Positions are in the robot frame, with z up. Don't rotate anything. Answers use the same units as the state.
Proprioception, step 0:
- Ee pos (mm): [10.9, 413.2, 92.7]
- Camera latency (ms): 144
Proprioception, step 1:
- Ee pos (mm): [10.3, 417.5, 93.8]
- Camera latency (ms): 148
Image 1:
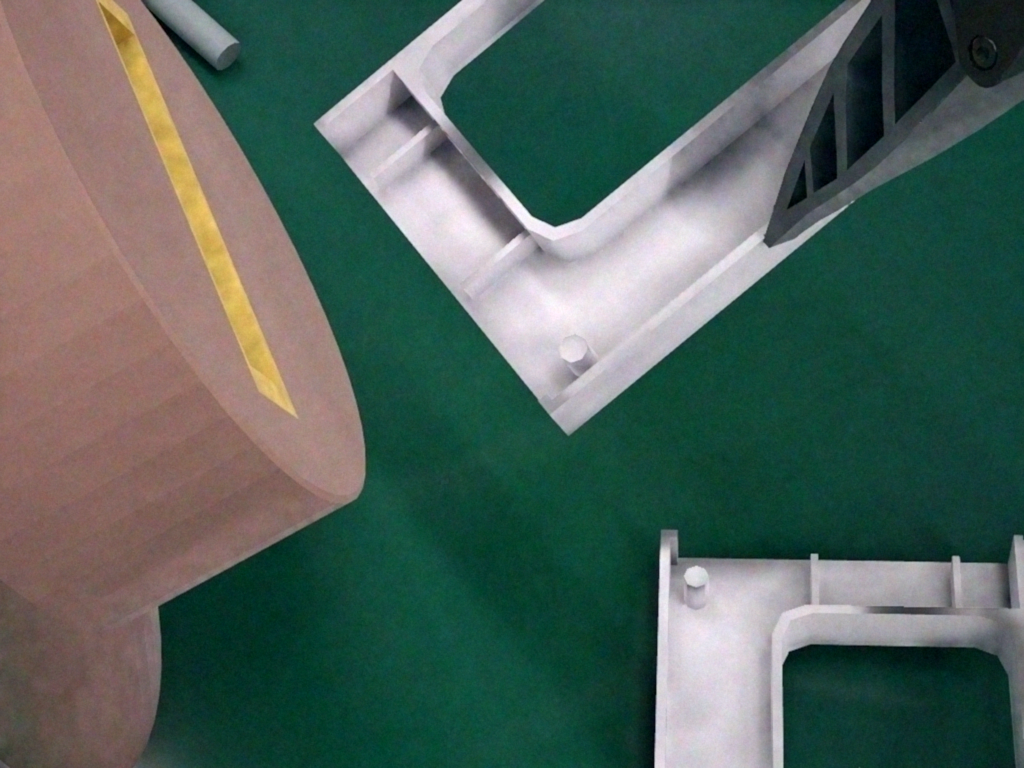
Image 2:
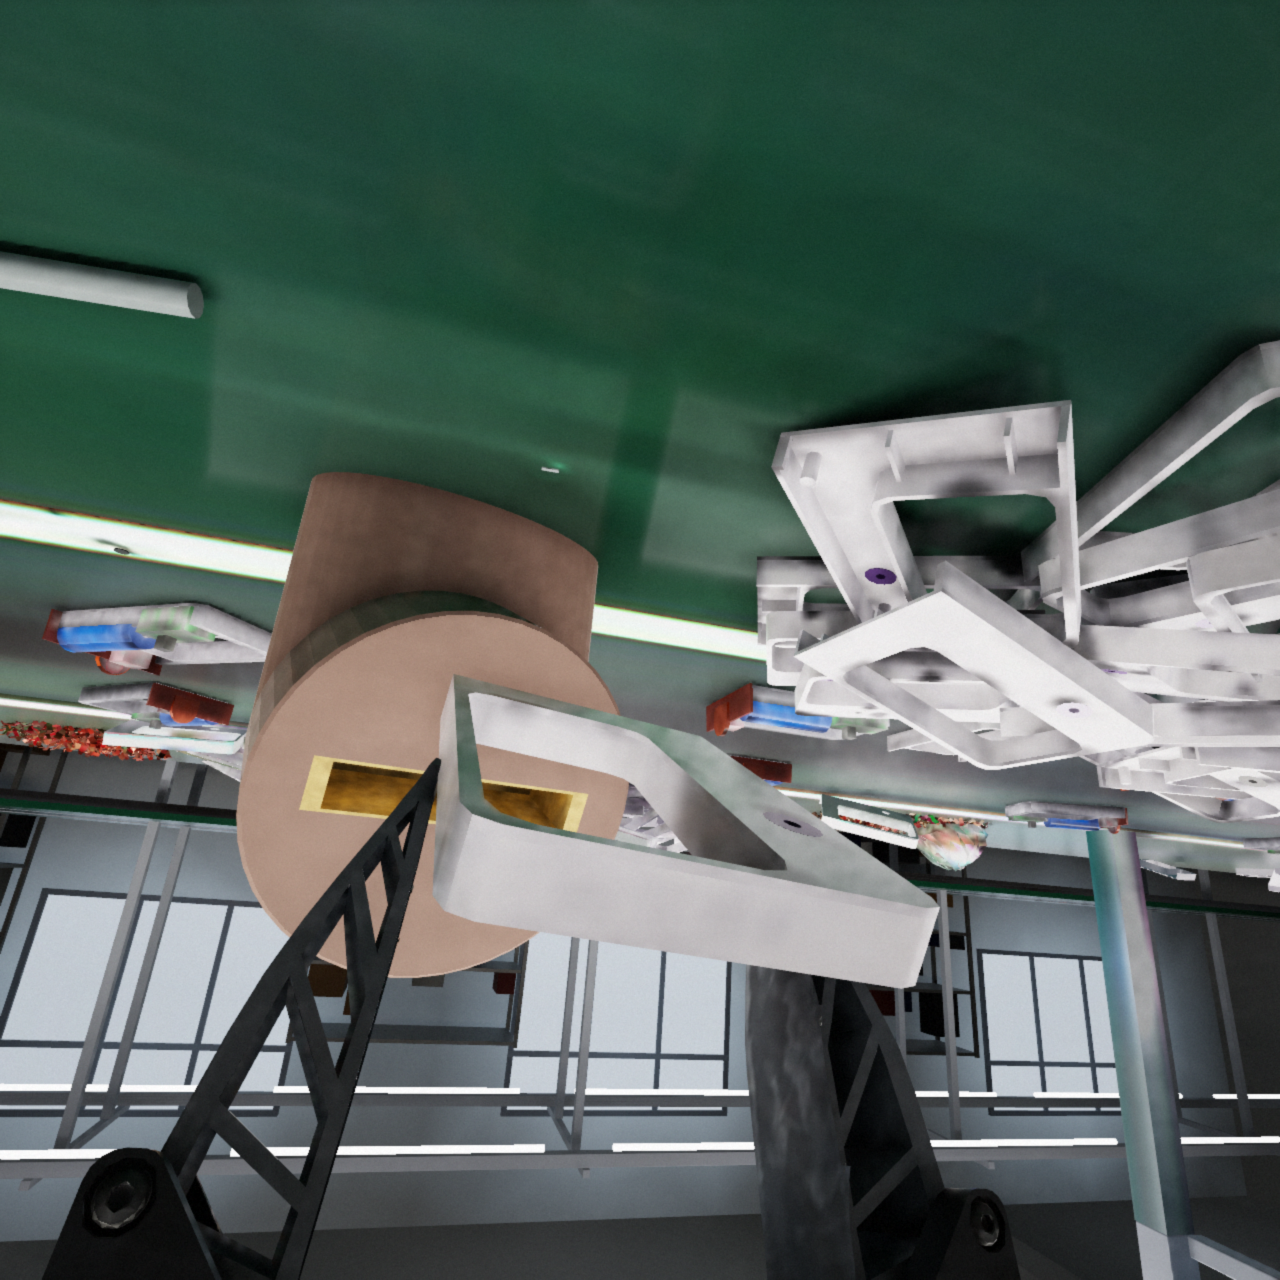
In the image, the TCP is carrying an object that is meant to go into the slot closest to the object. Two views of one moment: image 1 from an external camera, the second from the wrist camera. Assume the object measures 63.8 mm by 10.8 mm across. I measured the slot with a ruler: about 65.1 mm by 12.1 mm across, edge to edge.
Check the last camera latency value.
148 ms
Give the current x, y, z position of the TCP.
[10.3, 417.5, 93.8]
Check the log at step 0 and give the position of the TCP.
[10.9, 413.2, 92.7]
